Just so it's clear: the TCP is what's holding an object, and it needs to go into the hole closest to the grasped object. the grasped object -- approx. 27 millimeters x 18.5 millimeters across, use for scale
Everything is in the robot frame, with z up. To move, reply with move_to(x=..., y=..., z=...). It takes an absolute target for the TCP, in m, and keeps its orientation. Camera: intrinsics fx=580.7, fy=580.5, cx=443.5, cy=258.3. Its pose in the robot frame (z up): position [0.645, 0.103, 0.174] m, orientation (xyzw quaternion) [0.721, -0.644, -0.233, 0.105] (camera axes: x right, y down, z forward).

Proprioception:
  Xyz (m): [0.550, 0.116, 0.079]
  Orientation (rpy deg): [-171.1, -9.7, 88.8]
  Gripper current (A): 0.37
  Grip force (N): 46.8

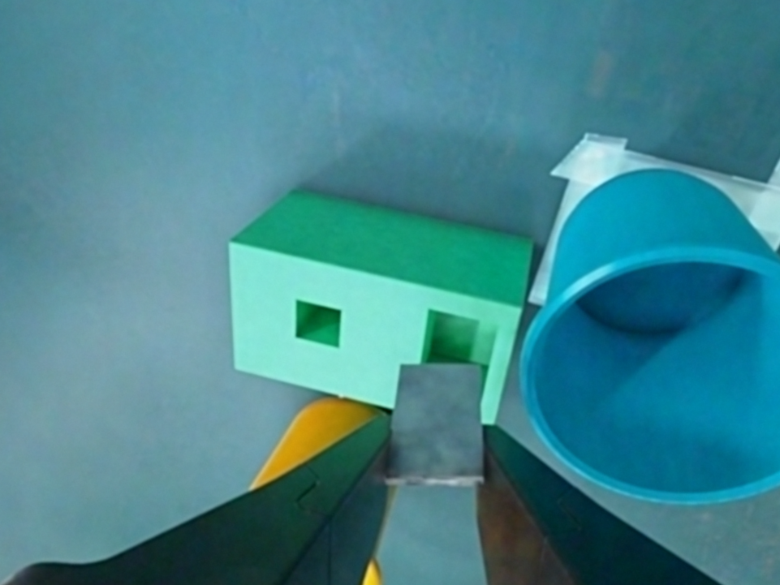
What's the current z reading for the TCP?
0.079 m

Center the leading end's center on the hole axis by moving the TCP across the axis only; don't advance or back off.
move_to(x=0.545, y=0.117, z=0.079)

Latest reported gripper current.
0.37 A
